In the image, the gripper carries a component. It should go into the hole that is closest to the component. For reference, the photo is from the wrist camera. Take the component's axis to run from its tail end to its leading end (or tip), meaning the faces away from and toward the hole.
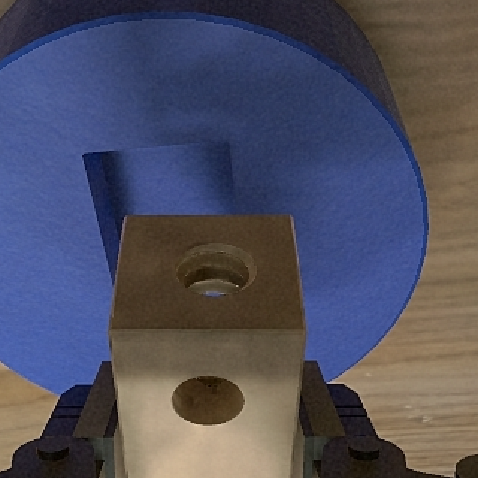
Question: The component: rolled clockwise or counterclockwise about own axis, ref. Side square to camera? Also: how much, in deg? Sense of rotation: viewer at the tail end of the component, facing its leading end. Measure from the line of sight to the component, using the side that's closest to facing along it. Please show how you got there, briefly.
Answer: Across its leading end, its midline runs from (136, 337) to (283, 337)
Square to the camera, that would run from (136, 337) to (283, 338)
So it's rolled about 1° counterclockwise
Answer: Counterclockwise, 1°
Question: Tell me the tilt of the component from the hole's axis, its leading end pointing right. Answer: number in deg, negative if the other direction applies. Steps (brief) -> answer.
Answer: Leading end at (209, 337)
30 mm back along its center line: (208, 458)
If it were straight, that would be at (208, 459)
The difference has a component of 0.1 px left
At about 5.8 px/mm, that's 0.1 / 5.8 = 0.0 mm
Its tail end leans asin(0.0 / 30) = 0° that way
Answer: 0
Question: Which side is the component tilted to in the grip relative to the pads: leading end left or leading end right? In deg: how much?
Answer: 0°
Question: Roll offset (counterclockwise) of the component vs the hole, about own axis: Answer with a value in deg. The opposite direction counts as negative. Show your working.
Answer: Across its leading end, its midline runs from (136, 337) to (283, 337)
Matched to the hole, that would run from (136, 342) to (283, 333)
So it's rolled about 5° clockwise
Answer: -5
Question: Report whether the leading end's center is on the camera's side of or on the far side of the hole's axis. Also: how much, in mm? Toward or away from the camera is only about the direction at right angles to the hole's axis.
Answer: Camera's side, 10.4 mm
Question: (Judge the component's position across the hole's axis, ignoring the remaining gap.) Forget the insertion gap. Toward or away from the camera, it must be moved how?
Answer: Away from the camera
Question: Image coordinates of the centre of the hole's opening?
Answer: (173, 261)
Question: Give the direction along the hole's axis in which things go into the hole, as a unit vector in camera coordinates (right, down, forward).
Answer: [0.02, -0.68, 0.73]
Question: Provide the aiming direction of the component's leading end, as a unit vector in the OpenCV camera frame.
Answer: [0.02, -0.68, 0.74]
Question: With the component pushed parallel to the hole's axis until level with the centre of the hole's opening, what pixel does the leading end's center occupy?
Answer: (210, 228)
